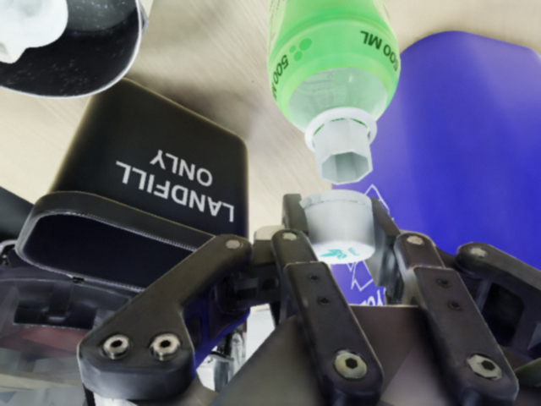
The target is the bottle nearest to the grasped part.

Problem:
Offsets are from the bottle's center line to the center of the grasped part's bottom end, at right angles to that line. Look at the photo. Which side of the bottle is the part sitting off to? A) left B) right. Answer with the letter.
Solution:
A
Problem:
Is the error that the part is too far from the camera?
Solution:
Yes
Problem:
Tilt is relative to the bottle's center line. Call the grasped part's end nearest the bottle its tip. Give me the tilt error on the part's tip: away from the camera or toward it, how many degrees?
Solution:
Toward the camera, 8°
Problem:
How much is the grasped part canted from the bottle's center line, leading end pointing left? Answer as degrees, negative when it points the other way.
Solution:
-2
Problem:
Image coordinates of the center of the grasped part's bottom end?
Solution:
(334, 205)
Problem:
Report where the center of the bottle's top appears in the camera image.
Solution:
(344, 168)
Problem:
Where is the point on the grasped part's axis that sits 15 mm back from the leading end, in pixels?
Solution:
(336, 240)
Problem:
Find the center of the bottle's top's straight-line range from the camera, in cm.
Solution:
16.9 cm
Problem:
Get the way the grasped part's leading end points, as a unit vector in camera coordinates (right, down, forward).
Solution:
[0.01, -0.91, 0.42]
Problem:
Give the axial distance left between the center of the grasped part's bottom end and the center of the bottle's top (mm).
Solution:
16.4
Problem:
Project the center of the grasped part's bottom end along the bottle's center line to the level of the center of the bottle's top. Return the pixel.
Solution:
(330, 173)
